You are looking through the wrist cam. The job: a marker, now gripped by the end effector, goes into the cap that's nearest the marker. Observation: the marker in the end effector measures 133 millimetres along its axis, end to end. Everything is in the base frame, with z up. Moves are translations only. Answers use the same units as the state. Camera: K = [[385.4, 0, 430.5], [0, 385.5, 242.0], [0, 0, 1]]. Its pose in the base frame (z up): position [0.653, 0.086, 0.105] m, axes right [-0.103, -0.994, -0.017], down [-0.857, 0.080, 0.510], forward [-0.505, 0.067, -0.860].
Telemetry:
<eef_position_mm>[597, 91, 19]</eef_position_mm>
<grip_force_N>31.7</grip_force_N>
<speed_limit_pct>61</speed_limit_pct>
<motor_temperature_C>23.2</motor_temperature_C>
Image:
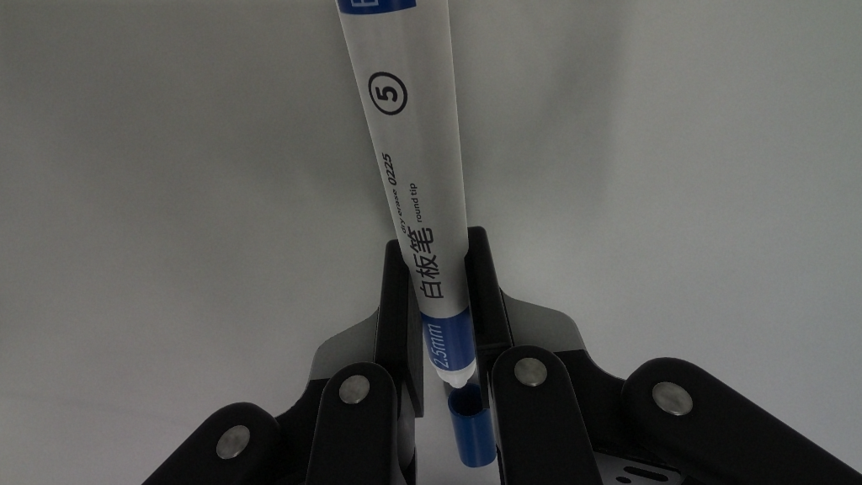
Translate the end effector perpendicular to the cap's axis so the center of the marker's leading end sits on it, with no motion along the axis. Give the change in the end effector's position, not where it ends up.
[0, -2, -4]
